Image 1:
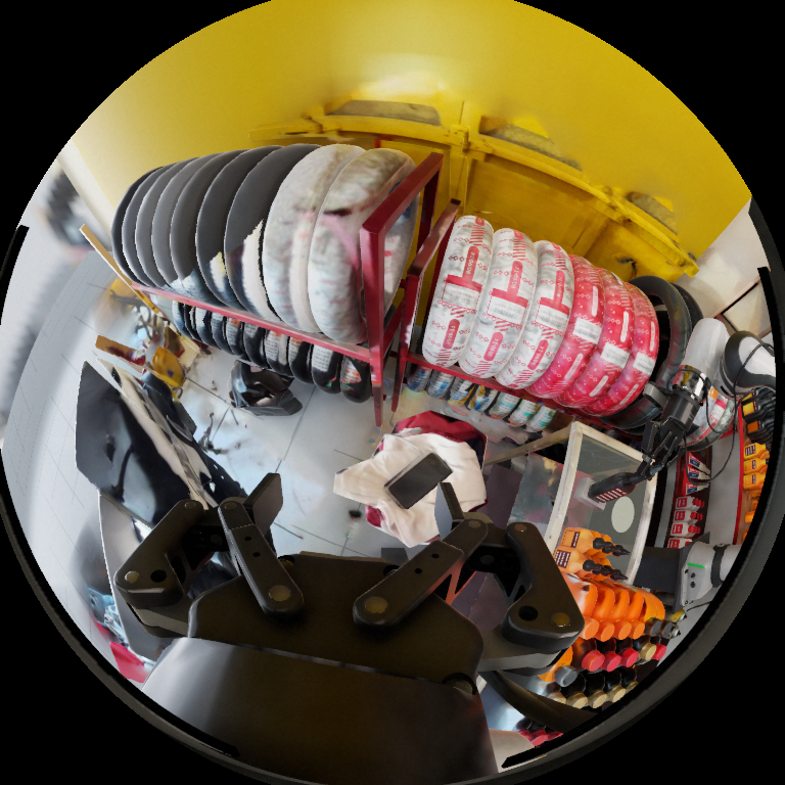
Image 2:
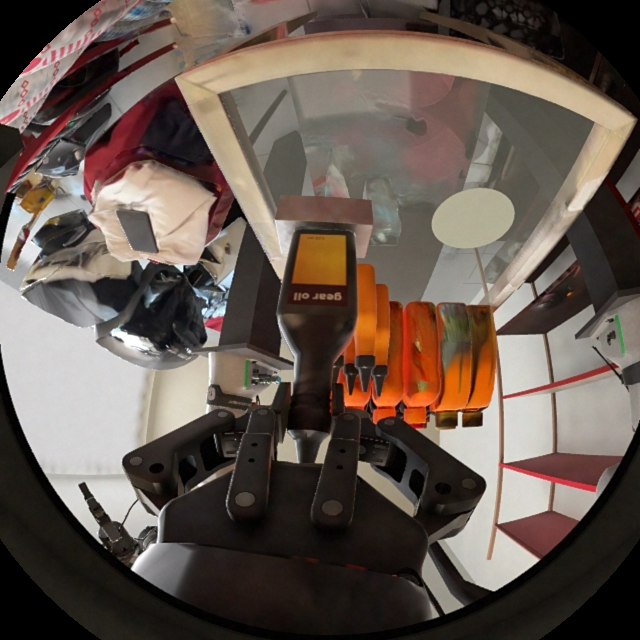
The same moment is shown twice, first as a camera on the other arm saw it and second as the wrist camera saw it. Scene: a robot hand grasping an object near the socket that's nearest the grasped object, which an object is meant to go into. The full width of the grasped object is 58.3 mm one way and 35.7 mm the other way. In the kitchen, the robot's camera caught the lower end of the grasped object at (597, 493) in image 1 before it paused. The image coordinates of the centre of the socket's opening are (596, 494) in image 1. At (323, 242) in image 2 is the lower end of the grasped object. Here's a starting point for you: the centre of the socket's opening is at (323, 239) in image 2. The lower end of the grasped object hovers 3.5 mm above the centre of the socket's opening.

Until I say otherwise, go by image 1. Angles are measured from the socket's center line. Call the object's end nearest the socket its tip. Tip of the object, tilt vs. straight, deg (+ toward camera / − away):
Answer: 6°

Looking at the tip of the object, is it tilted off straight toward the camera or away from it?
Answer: Toward

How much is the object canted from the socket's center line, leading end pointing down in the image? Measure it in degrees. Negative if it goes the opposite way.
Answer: +11

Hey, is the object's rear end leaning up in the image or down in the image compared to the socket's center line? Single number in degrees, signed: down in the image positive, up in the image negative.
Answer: -11

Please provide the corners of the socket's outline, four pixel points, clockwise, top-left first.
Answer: (591, 482), (606, 491), (601, 505), (586, 496)

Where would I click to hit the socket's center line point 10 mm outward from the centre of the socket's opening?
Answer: (599, 493)

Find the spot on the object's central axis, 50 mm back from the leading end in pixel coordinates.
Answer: (612, 488)

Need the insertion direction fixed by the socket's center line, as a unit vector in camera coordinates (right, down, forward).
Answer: [-0.03, 0.34, 0.94]

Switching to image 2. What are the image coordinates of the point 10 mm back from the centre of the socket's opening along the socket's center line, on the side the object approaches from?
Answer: (323, 247)

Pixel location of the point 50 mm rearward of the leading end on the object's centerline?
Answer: (320, 280)

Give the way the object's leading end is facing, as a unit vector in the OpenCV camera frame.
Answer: [0.06, -0.82, 0.57]

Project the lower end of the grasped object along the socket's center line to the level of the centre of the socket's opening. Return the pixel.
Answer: (323, 239)

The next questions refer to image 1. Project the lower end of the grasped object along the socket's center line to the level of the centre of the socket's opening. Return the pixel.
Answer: (596, 493)
